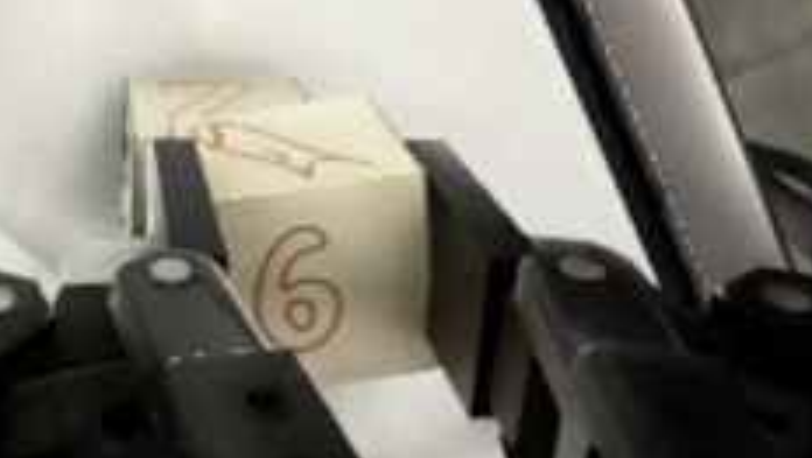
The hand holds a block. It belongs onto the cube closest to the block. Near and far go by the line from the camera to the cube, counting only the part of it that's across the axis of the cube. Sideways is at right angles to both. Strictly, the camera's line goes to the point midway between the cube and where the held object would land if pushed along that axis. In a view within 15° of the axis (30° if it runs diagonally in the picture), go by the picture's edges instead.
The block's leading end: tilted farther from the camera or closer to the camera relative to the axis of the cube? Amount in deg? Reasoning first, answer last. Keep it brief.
If it were straight, the block would be seen about 27° from end-on
It's seen about 26° from end-on
Its back end leans 27 - 26 = 1° closer to the camera, so its leading end points farther from the camera
Answer: Farther, 1°
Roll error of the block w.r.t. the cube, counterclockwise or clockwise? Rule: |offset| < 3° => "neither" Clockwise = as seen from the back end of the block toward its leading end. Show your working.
Across its leading end, its midline runs from [179, 210] to [374, 181]
Matched to the cube, that would run from [178, 196] to [374, 195]
So it's rolled about 9° counterclockwise
Answer: Counterclockwise
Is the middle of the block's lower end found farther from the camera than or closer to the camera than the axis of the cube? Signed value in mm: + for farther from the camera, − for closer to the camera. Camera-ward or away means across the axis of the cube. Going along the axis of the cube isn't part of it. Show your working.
Leading end at [276, 196], cube at [227, 222]
Gap along the axis ≈ 1.7 mm
Pushed straight on, it lands at [274, 191]
Its miss has a component of 13.8 px closer to the camera
Scale that way ≈ 5.78 px/mm
Offset = 13.8 / 5.78 = 2.4 mm
Answer: -2.4
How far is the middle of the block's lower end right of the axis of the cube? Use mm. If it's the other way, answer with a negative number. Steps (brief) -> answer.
Leading end at [276, 196], cube at [227, 222]
Gap along the axis ≈ 1.7 mm
Pushed straight on, it lands at [274, 191]
Its miss has a component of 54.7 px right
Scale that way ≈ 6.38 px/mm
Offset = 54.7 / 6.38 = 8.6 mm
Answer: 8.6
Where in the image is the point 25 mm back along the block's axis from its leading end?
[310, 273]
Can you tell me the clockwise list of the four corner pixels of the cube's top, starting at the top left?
[131, 134], [331, 133], [319, 305], [129, 306]
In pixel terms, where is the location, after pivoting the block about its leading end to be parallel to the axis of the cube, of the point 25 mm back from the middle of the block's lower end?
[309, 273]
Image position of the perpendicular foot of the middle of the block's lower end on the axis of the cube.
[229, 227]
